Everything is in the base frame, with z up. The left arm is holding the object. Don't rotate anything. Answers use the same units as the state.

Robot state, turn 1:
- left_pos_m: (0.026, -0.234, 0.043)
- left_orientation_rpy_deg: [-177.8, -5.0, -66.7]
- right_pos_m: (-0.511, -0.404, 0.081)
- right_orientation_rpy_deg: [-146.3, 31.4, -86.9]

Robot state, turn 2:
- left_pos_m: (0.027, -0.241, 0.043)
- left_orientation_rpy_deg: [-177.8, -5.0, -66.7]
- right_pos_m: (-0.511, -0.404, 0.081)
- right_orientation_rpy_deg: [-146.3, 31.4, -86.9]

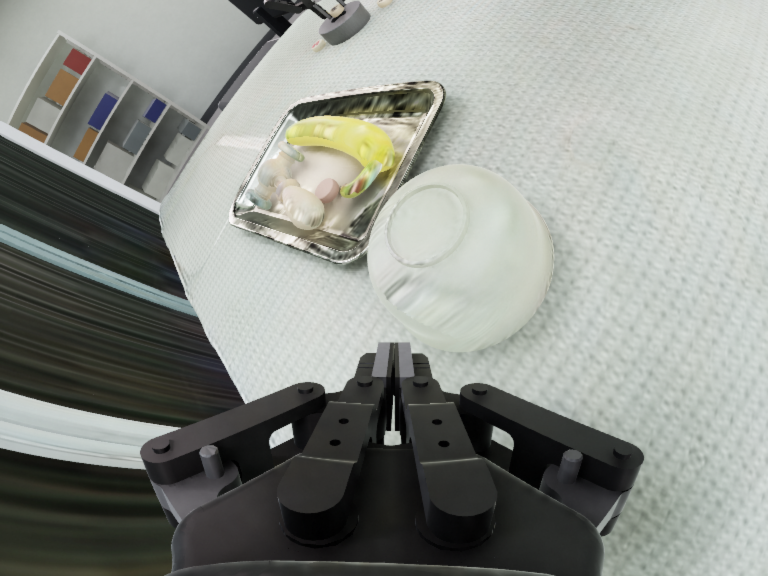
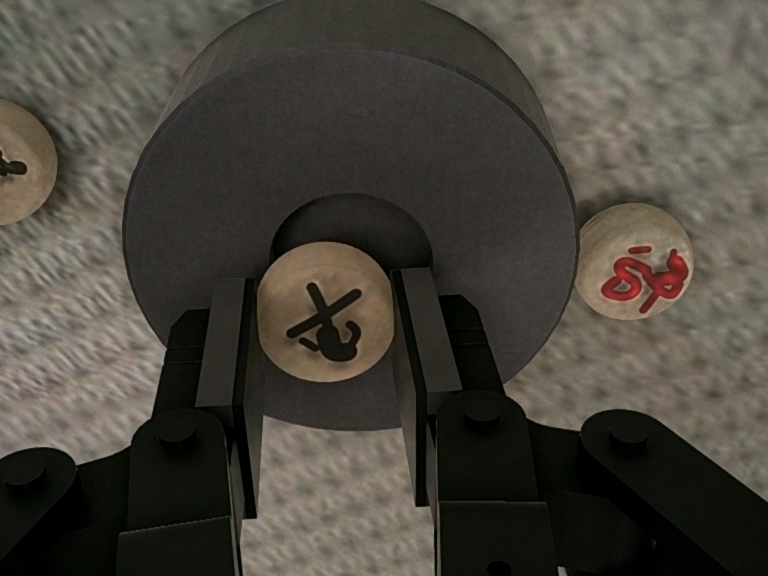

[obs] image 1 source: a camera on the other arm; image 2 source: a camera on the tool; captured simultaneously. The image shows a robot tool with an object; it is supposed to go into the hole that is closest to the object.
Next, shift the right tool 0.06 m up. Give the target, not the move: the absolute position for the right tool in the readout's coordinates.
(-0.511, -0.404, 0.141)
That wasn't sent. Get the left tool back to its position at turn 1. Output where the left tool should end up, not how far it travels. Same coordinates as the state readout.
(0.026, -0.234, 0.043)
